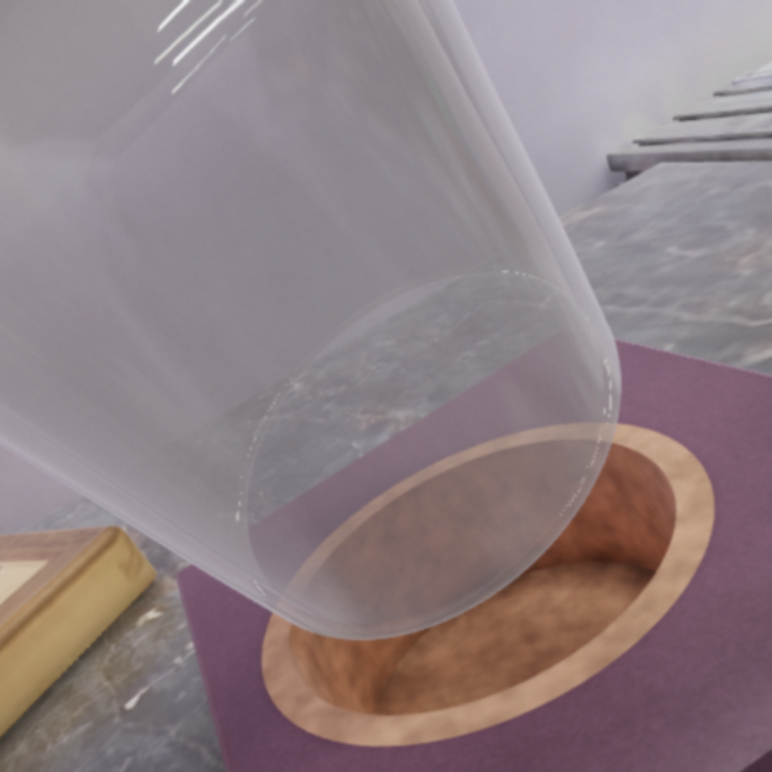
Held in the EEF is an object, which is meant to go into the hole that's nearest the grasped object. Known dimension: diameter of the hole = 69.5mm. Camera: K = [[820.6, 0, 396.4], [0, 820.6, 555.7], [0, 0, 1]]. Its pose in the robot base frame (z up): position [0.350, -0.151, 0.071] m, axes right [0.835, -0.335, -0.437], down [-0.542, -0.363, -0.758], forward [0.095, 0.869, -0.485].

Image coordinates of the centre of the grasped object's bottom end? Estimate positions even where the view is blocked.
(407,438)

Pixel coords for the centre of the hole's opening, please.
(467,557)

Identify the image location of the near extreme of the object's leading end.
(507,587)

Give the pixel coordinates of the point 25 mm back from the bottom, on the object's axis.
(315,337)

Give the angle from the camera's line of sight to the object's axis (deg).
47

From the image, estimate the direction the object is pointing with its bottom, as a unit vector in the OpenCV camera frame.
[0.51, 0.43, 0.75]

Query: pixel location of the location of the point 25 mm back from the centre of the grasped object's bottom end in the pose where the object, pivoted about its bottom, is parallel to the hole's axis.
(331,292)

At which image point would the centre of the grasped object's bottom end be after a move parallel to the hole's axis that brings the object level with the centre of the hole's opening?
(468,554)

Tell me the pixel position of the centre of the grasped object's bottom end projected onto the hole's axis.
(406,440)

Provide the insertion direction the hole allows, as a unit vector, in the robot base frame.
[0.00, 0.00, -1.00]

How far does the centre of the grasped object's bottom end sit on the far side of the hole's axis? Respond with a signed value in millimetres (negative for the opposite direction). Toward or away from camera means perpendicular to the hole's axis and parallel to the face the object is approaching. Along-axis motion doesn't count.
0.7

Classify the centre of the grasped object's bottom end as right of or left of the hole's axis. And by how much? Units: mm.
0.3 mm right

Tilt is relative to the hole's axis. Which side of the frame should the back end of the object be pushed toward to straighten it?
Right

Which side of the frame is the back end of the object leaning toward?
Left

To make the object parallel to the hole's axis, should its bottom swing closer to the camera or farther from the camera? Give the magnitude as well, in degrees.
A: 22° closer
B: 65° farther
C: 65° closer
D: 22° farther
A

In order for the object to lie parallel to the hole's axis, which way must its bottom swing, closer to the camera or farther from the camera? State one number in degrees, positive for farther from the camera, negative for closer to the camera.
-22
